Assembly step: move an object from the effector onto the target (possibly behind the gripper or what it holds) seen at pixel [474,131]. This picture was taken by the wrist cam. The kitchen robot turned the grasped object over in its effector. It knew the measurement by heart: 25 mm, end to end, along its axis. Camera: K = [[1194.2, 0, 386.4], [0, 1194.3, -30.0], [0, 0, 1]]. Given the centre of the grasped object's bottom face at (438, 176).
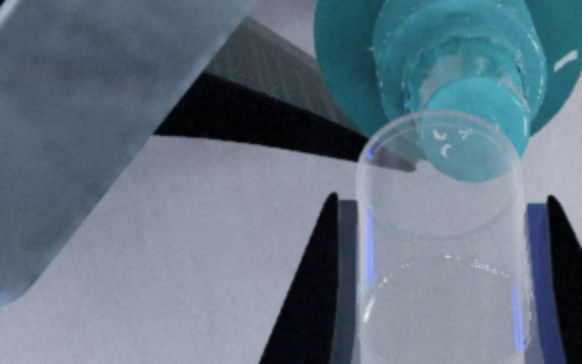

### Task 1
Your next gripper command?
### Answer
Swing the object's rear end 3° right and 16° towards the camera, pivoting on its leading end. Move the object 5.4 mm right and 2.7 mm towards the camera. Then push it straight on.

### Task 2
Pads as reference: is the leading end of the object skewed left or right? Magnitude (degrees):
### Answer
0°

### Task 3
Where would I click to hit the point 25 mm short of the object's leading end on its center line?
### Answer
(445, 325)

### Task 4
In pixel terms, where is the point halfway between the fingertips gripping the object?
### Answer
(442, 216)

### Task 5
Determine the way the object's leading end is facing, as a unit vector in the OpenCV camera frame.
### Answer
[0.01, -0.48, 0.88]

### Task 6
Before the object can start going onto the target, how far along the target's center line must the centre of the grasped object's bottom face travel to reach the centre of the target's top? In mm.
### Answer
6.3 mm

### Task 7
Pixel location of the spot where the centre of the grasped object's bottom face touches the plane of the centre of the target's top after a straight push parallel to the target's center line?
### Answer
(436, 157)

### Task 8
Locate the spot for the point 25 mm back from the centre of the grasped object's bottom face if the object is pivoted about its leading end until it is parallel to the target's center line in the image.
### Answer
(449, 270)
